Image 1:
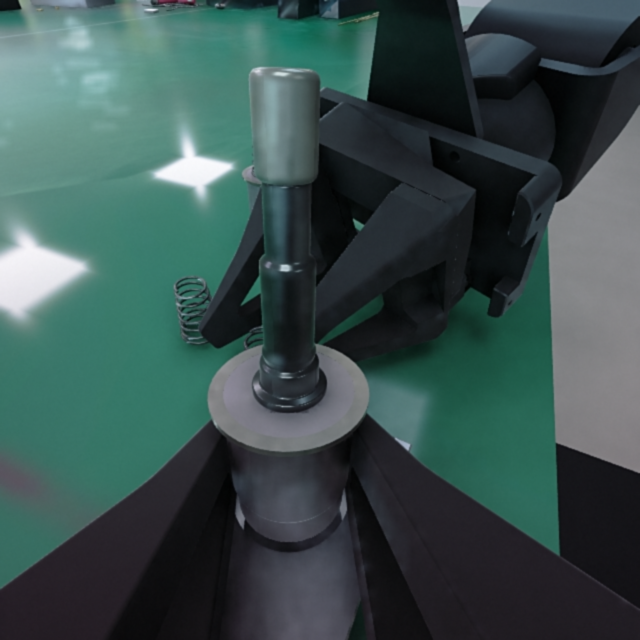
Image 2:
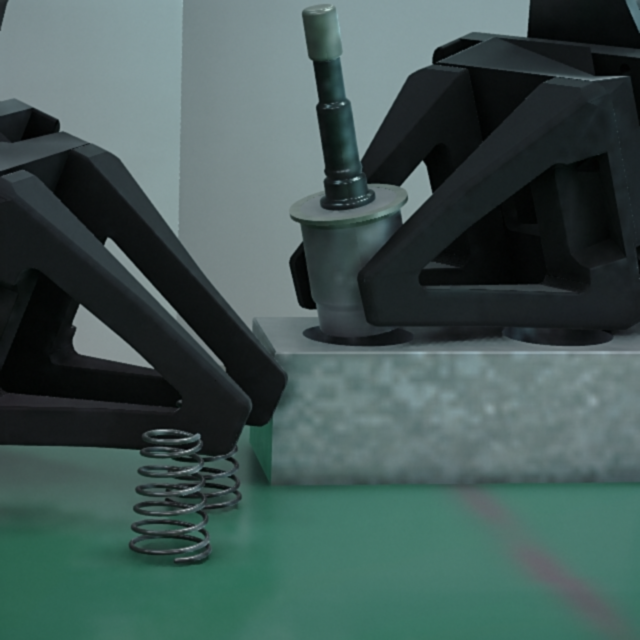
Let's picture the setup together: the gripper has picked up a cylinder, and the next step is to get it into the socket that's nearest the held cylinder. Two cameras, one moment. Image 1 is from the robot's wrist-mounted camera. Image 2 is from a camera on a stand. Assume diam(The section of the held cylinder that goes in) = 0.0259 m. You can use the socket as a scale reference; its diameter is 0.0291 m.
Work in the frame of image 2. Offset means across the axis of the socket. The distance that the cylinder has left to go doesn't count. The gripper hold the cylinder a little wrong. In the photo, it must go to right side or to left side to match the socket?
Left side
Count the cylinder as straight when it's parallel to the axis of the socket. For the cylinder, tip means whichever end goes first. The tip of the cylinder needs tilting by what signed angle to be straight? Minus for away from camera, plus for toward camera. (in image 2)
+7.7°
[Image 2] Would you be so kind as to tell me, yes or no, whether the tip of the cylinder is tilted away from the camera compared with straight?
Yes
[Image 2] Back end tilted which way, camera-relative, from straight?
Toward the camera.
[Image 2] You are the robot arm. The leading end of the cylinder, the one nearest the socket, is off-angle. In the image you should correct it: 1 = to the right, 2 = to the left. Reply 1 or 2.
2
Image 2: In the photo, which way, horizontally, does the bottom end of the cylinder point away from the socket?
Right
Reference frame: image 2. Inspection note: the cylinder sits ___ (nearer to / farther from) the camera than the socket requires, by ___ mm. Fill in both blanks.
Farther from, 1.5 mm
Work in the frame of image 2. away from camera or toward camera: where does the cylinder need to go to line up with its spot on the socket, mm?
toward camera, 1.5 mm
